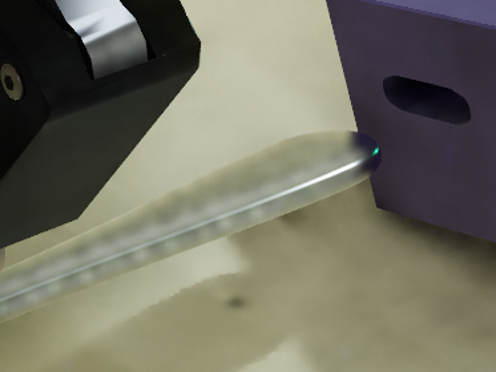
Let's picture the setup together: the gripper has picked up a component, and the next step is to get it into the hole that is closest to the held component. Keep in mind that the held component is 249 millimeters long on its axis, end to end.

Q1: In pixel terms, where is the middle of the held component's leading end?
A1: (366, 141)
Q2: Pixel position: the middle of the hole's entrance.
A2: (426, 99)
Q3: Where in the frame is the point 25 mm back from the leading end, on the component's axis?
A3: (250, 190)
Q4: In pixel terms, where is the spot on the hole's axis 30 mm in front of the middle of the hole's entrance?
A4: (288, 164)
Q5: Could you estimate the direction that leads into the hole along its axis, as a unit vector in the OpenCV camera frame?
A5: [0.81, -0.37, 0.46]
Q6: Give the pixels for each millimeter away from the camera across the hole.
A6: 2.9
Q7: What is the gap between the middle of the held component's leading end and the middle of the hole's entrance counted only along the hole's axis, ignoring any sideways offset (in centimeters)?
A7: 1.05
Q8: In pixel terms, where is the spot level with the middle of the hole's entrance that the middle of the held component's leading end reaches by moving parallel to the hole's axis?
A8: (413, 119)
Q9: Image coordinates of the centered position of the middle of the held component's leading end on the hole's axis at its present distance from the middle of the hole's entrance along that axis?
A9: (378, 122)
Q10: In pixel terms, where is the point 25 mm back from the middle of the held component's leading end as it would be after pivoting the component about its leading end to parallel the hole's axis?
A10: (250, 195)
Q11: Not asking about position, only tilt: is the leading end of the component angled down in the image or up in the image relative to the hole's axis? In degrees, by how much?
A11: 2 degrees down
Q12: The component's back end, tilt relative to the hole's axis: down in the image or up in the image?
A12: Up
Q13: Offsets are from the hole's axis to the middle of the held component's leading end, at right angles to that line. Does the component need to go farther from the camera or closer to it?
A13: Closer to the camera, by 6.9 mm.
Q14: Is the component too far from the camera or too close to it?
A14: Too far from the camera, by 6.9 mm.
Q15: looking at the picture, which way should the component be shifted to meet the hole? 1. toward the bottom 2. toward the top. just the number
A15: 2
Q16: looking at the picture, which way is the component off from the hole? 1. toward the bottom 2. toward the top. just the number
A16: 1
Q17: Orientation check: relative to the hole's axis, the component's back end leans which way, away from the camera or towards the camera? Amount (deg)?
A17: 1 degree towards
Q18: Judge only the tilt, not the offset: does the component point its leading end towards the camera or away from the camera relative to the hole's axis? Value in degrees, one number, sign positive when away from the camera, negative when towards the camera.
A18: +1
